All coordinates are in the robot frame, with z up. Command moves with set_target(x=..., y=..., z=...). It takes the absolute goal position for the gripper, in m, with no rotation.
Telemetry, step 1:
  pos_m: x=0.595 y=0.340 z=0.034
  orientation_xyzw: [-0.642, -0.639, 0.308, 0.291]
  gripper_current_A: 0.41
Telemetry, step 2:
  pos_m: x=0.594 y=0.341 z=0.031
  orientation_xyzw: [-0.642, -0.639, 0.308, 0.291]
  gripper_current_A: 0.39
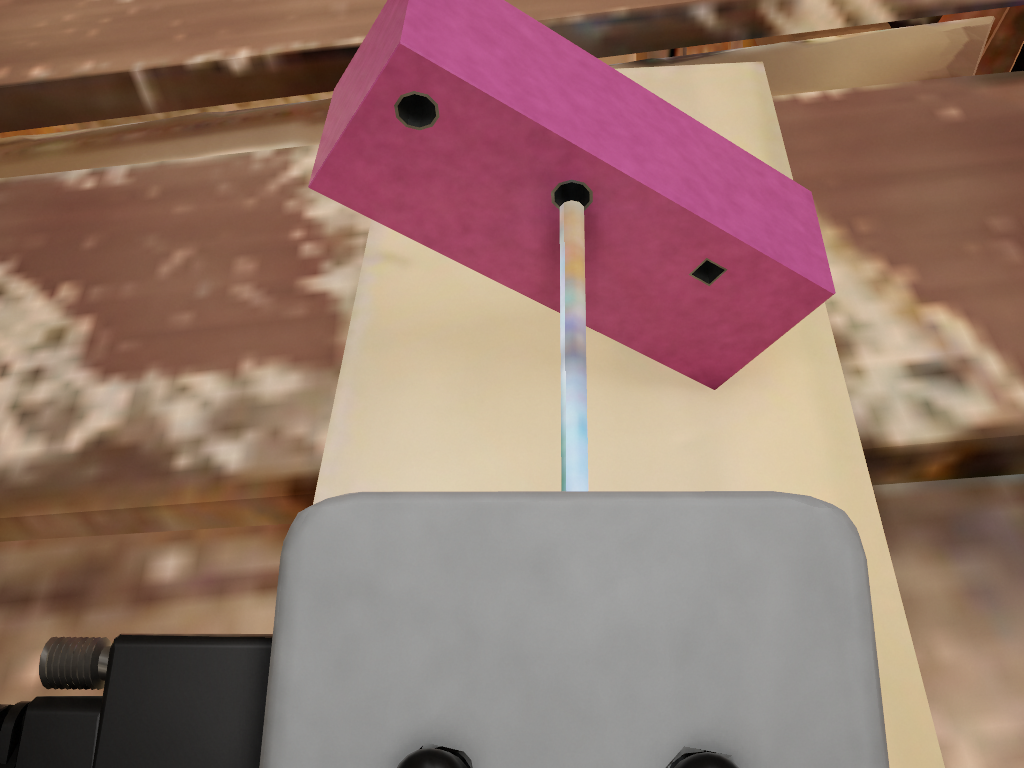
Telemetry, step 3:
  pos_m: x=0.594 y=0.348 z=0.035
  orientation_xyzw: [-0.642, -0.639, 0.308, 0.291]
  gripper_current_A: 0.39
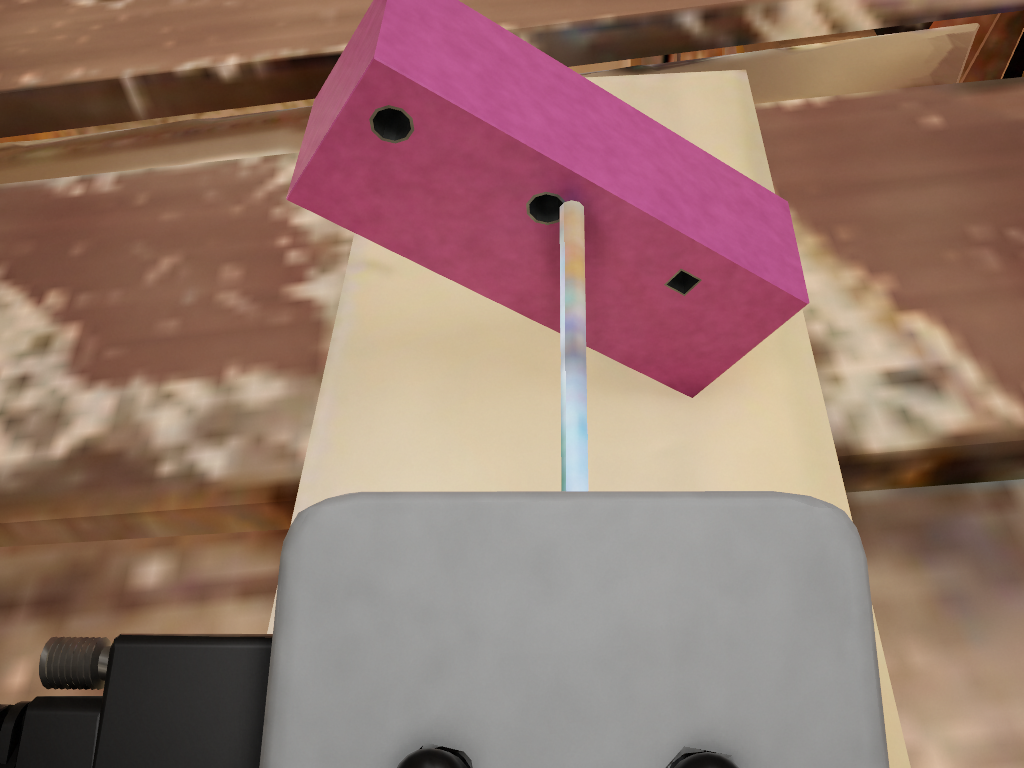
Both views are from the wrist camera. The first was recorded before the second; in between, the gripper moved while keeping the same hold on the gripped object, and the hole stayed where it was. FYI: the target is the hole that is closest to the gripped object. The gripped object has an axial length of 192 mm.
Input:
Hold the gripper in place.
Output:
set_target(x=0.594, y=0.348, z=0.035)
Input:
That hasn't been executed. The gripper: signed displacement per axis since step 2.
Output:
x=0.000 y=0.007 z=0.004
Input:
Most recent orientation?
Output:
[-0.642, -0.639, 0.308, 0.291]
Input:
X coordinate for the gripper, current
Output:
0.594 m
